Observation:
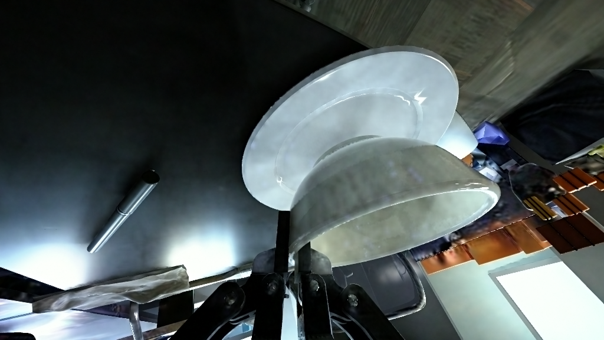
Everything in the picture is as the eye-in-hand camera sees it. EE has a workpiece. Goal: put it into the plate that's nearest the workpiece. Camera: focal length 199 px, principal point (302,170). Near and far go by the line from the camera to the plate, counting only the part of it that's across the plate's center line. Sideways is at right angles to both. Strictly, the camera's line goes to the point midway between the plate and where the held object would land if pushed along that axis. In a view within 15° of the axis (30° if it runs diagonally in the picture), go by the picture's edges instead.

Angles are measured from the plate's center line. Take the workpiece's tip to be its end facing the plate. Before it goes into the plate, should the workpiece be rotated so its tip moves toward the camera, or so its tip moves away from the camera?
It should be rotated so its tip moves toward the camera.
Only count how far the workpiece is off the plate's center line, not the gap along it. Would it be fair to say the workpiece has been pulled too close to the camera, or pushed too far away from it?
pulled
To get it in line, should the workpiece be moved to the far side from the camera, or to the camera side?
To the far side from the camera, 9.6 mm.
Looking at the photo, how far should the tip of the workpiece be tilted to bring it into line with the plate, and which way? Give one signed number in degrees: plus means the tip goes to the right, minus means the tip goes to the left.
-4°
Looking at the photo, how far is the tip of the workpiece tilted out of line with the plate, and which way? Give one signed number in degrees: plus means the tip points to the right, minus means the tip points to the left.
4°
